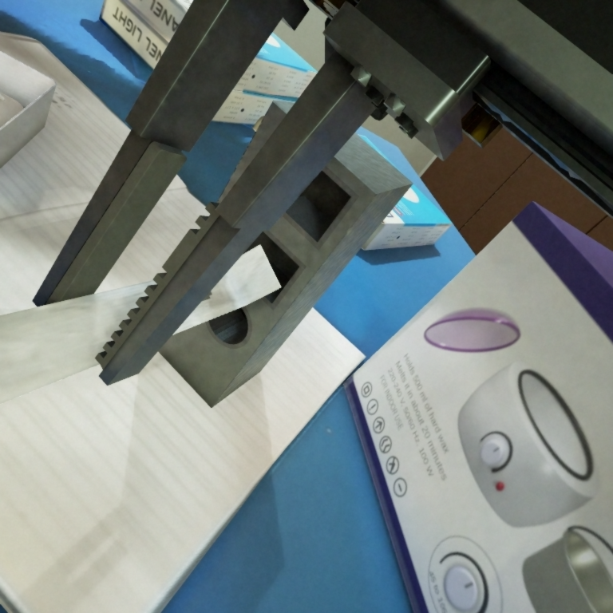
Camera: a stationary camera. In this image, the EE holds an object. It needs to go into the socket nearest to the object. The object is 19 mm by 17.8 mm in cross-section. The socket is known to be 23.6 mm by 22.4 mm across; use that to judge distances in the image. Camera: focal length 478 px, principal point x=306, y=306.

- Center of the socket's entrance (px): x=265, y=266
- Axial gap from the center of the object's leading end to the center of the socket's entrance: 6.6 mm
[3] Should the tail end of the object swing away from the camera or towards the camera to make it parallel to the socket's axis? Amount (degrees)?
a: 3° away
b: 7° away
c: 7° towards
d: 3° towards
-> b
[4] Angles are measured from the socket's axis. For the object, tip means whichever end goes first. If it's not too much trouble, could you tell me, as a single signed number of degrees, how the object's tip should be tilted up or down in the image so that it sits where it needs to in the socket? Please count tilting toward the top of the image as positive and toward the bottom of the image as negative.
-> +3°
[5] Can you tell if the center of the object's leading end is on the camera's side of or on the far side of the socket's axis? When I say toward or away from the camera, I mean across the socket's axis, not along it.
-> Far side
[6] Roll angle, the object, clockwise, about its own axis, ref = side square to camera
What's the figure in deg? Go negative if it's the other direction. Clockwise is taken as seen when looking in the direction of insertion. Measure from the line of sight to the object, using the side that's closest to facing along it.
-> -10
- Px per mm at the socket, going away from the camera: 2.0
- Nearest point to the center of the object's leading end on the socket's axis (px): x=256, y=270
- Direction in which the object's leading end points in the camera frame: [0.39, -0.21, 0.90]
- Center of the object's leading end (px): x=253, y=275
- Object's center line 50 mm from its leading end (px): x=175, y=298
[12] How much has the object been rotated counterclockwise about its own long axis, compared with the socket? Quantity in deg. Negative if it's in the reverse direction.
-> -22
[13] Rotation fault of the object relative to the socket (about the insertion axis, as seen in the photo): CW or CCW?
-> CW
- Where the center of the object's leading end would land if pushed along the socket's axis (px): x=262, y=271
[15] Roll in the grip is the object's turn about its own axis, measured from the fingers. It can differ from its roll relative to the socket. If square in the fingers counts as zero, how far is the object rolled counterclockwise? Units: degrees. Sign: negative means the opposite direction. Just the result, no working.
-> -21
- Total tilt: 8°
